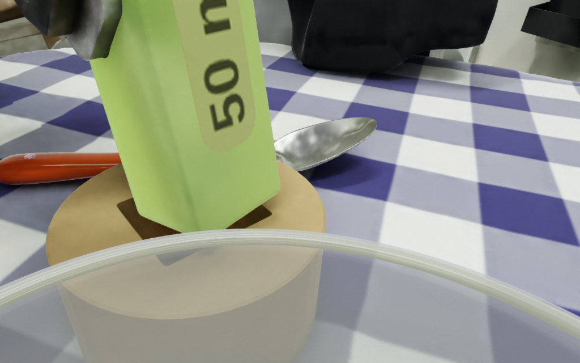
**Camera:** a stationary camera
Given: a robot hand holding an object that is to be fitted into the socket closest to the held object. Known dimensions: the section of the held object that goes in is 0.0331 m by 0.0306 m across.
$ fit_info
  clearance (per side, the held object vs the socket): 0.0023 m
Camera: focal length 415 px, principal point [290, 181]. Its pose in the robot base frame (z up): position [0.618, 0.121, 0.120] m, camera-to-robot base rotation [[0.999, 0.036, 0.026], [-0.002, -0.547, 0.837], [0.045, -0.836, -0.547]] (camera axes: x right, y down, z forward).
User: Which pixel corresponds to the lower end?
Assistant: [212, 207]
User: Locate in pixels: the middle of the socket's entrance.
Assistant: [194, 208]
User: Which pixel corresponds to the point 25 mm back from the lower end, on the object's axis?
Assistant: [194, 129]
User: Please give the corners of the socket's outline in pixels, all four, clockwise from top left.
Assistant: [112, 204], [214, 167], [275, 213], [165, 267]
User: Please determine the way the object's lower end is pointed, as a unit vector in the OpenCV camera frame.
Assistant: [0.11, 0.89, 0.44]
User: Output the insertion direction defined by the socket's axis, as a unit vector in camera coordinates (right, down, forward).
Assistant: [-0.04, 0.84, 0.55]
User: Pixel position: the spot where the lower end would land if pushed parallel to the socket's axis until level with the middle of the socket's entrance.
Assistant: [213, 215]
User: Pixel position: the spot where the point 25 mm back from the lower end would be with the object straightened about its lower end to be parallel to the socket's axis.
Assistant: [207, 132]
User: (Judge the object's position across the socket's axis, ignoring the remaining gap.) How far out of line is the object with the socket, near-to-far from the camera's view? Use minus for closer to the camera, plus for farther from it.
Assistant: -4.6 mm
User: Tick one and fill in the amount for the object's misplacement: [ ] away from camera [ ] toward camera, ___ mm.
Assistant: Toward camera, 4.6 mm
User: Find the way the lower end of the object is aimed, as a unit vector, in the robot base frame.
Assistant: [0.16, -0.12, -0.98]
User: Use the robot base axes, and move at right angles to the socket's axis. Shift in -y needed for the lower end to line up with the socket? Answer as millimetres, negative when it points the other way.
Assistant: -3.2
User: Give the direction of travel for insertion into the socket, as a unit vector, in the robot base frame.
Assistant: [0.00, 0.00, -1.00]
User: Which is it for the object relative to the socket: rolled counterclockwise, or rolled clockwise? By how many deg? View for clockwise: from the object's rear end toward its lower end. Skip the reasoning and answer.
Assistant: 11° counterclockwise
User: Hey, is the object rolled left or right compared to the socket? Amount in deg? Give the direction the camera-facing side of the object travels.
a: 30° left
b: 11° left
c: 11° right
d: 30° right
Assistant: c
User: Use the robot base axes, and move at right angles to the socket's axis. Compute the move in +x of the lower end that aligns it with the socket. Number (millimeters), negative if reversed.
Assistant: -6.4
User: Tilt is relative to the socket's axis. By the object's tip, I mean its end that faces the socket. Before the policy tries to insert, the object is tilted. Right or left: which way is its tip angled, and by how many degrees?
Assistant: Right, 7 degrees
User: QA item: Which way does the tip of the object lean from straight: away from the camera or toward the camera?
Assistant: The tip leans 9° toward the camera.
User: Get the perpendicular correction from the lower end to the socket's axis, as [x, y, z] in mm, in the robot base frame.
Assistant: [-6.4, 3.2, 0.0]
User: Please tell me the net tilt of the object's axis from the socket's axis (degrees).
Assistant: 11
